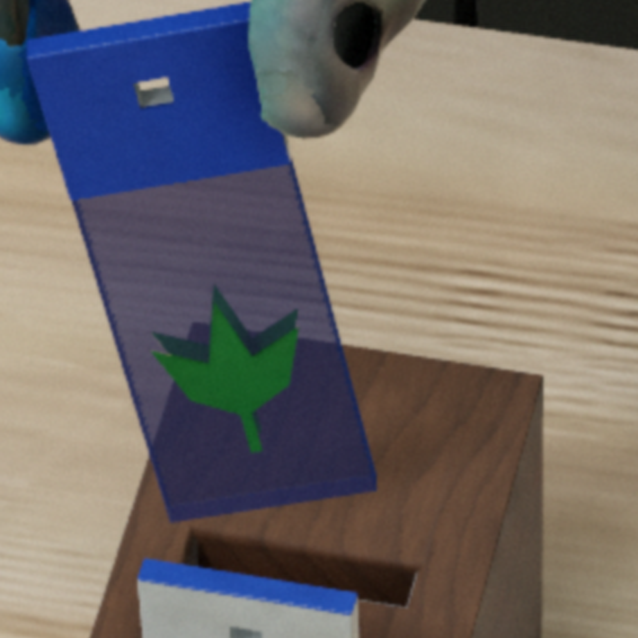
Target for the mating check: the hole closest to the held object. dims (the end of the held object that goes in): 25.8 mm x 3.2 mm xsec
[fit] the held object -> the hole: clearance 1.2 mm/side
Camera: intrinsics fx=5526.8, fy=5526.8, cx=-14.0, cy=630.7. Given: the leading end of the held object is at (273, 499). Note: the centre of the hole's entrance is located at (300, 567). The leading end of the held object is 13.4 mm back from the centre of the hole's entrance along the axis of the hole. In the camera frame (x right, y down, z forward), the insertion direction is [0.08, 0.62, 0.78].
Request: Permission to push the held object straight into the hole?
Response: No. Tilt the held object's top 9° to the right and 6° toward the viewer, pivoting on its lower end. Roll it 15° clockwise, as seen from its top. Move the held object 2.9 mm to the right. Then guide it straight in.

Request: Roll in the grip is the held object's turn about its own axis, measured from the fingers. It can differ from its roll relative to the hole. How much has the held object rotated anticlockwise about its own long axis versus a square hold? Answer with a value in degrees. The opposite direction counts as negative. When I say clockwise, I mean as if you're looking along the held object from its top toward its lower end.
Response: +15
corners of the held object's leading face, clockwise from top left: (170, 506), (376, 474), (377, 492), (170, 524)
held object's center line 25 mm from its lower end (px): (231, 352)
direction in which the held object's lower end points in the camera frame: [0.24, 0.68, 0.69]
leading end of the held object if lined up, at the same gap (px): (297, 498)
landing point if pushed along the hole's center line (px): (277, 567)
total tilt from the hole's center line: 11°
